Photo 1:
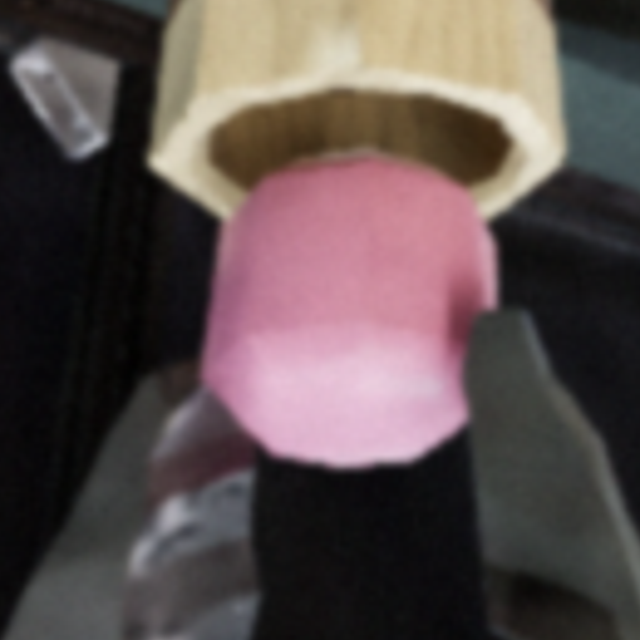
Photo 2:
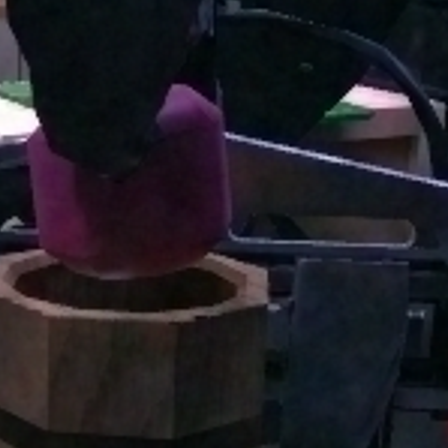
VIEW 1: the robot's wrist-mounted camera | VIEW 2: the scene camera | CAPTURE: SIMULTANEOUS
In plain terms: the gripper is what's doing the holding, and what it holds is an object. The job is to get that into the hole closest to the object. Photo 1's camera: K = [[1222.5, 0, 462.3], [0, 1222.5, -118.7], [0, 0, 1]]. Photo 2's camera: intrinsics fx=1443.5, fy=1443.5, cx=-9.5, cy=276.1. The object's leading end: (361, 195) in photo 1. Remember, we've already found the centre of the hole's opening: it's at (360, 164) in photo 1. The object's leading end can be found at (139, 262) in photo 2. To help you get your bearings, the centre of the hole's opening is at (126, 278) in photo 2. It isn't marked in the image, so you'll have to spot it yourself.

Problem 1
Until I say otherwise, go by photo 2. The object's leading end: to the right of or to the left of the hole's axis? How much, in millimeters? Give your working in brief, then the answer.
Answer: Leading end at (139, 262), hole at (126, 278)
Gap along the axis ≈ 2.7 mm
Pushed straight in, it lands at (139, 280)
Its miss has a component of 12.5 px to the right
Scale that way ≈ 6.75 px/mm
Offset = 12.5 / 6.75 = 1.9 mm
Answer: 1.9 mm right

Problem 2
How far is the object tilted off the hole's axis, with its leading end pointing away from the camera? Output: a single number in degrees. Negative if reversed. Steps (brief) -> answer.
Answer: Leading end at (139, 262)
10 mm back along its center line: (132, 196)
If it were straight, that would be at (141, 196)
The difference has a component of 0.3 px further from the camera
At about 1.41 px/mm, that's 0.3 / 1.41 = 0.2 mm
Its rear end leans asin(0.2 / 10) = 1° that way, so its leading end points nearer to the camera
Answer: -1
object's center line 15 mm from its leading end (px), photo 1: (354, 329)
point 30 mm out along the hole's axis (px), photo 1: (357, 461)
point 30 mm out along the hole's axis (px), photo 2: (131, 77)
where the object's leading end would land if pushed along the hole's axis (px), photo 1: (361, 172)
